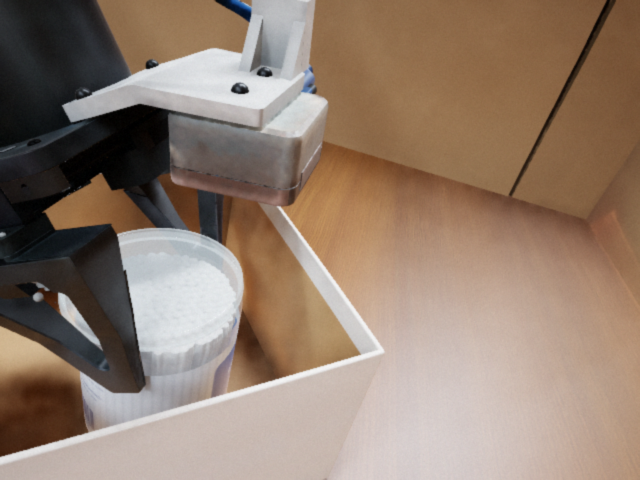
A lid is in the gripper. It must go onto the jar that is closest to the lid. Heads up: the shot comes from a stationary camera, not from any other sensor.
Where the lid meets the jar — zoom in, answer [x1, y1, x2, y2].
[10, 160, 330, 480]
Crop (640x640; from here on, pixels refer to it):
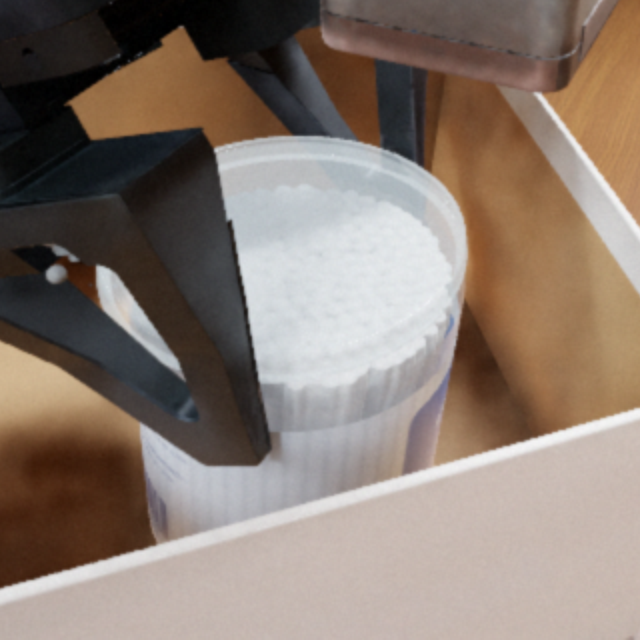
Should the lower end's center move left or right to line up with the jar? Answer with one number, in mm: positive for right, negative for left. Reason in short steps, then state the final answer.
Lower end at (293, 251), jar at (305, 273)
Gap along the axis ≈ 5.7 mm
Pushed straight on, it lands at (292, 269)
Its miss has a component of 13.7 px left
Scale that way ≈ 4.44 px/mm
Offset = 13.7 / 4.44 = 3.1 mm
=> +3.1
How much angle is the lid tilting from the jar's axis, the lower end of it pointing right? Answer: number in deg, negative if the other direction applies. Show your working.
Lower end at (293, 251)
10 mm back along its center line: (291, 218)
If it were straight, that would be at (294, 218)
The difference has a component of 3.2 px left
At about 4.63 px/mm, that's 3.2 / 4.63 = 0.7 mm
Its top leans asin(0.7 / 10) = 4° that way, so its lower end points right
=> +4
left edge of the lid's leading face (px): (100, 259)
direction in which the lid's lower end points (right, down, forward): [-0.15, 0.82, 0.56]
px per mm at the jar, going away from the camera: 2.9
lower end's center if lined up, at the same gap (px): (306, 255)
